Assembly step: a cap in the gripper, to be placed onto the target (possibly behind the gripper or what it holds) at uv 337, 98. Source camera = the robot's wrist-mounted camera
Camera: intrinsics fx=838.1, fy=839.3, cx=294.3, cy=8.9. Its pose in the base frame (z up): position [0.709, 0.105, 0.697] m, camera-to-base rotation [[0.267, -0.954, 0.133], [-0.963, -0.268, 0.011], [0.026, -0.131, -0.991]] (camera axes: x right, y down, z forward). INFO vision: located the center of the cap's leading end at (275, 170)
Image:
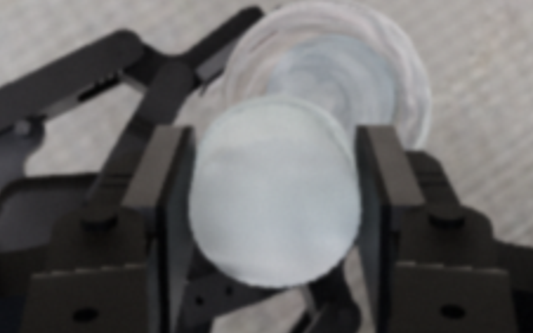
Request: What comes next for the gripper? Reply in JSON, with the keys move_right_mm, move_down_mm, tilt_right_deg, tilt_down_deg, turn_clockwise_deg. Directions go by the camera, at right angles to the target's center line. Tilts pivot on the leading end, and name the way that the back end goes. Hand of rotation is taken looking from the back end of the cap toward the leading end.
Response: {"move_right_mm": 13.4, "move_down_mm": -14.0, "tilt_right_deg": 1, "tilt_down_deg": -25, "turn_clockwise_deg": 0}
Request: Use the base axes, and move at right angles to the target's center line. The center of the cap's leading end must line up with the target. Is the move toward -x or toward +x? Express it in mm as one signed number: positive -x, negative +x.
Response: -17.1
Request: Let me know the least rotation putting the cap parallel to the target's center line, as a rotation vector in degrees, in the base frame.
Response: [-5, 24, 0]
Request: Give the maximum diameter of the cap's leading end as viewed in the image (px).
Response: 161
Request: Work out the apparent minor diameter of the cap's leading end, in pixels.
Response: 146
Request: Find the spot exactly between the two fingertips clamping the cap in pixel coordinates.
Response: (275, 188)
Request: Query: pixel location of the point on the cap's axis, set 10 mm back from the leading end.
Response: (274, 197)
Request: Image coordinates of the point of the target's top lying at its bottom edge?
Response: (337, 157)
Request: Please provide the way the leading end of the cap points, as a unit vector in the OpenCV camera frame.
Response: [0.00, -0.29, 0.96]
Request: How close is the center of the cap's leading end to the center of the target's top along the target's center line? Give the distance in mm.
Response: Hard to tell when looking along the axis: about 15 to 35 mm. A side view would settle it.
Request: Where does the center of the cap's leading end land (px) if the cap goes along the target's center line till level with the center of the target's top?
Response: (275, 164)
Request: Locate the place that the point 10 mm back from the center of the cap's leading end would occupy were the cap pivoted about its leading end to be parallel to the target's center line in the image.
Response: (275, 173)
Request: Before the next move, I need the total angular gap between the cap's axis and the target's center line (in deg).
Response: 24.6
